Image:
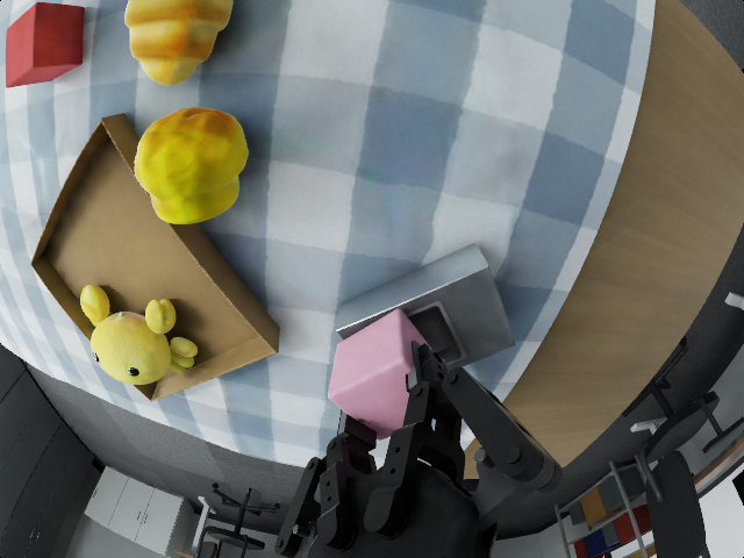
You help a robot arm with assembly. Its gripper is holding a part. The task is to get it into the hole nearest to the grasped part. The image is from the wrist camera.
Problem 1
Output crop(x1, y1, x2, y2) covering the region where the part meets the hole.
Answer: crop(300, 210, 560, 470)
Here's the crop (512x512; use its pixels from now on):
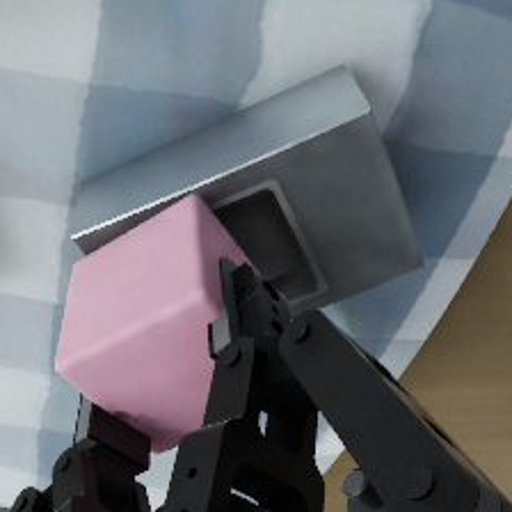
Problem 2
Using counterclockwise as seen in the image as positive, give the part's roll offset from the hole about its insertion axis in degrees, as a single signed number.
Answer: 8
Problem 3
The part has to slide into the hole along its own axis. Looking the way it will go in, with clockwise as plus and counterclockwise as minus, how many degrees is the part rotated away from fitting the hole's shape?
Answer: -8°
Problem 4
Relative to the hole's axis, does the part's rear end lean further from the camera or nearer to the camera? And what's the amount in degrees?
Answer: 6° nearer
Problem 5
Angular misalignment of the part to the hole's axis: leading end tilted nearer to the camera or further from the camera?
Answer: further
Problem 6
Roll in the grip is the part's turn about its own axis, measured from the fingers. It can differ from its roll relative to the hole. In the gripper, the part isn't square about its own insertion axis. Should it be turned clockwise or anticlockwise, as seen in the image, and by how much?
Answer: anticlockwise, 10°
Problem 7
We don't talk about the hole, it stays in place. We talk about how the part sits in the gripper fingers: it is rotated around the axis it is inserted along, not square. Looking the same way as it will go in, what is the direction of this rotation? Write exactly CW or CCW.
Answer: CW
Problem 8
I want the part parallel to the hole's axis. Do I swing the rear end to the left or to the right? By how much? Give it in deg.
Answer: 1° left
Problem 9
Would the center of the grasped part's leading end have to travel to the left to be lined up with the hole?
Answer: no
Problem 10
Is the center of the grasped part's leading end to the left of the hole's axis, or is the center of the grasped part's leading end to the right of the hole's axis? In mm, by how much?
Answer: 18 mm left
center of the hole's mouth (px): (228, 269)
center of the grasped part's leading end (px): (174, 277)
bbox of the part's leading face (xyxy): [72, 188, 273, 349]
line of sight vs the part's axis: 38°
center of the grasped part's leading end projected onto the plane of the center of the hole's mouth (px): (174, 269)
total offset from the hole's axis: 18 mm
